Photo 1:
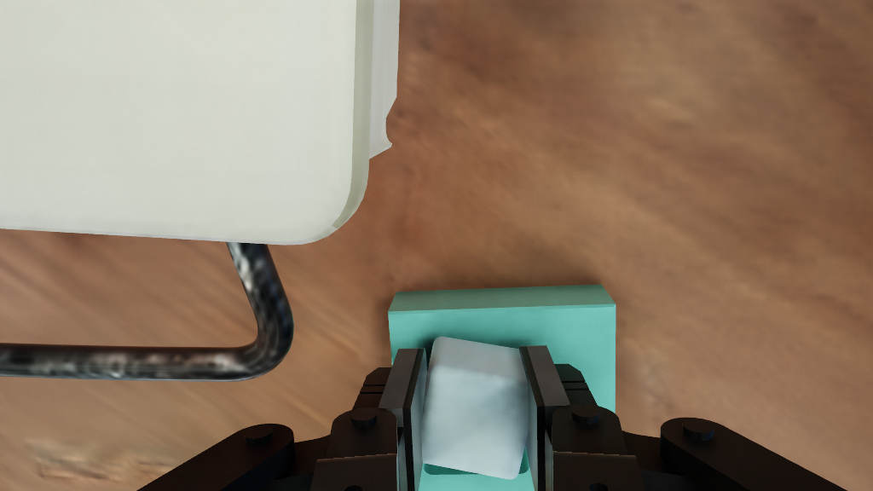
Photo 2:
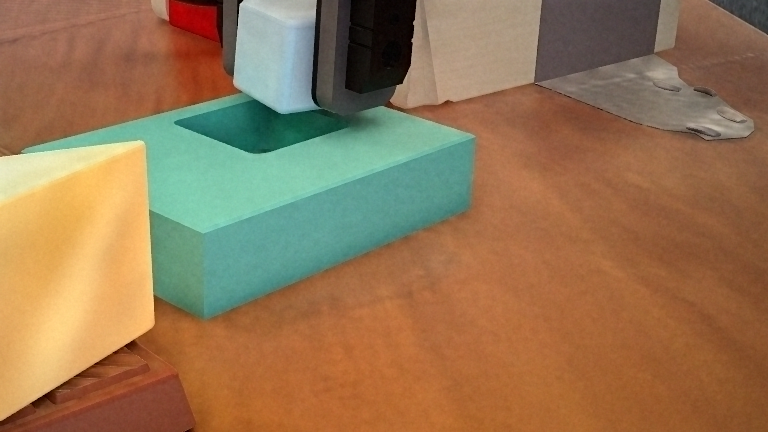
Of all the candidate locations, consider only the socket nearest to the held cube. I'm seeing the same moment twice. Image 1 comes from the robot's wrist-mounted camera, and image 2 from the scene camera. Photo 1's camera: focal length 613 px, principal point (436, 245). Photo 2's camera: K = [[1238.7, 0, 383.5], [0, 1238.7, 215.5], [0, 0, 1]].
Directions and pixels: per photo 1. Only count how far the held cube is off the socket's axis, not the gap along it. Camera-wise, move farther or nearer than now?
Farther
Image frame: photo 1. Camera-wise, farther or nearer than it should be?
Nearer
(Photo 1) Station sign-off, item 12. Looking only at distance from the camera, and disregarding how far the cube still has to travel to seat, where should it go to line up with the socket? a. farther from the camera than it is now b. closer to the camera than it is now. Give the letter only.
a
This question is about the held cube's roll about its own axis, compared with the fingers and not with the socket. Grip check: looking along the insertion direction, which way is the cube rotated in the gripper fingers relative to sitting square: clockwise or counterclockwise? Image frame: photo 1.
Clockwise
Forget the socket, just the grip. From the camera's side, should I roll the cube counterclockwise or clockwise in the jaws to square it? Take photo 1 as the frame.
counterclockwise
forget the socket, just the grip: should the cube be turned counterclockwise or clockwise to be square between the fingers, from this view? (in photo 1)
counterclockwise
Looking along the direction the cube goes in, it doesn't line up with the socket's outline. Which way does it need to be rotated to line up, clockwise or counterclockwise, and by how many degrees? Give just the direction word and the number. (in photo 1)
counterclockwise 14
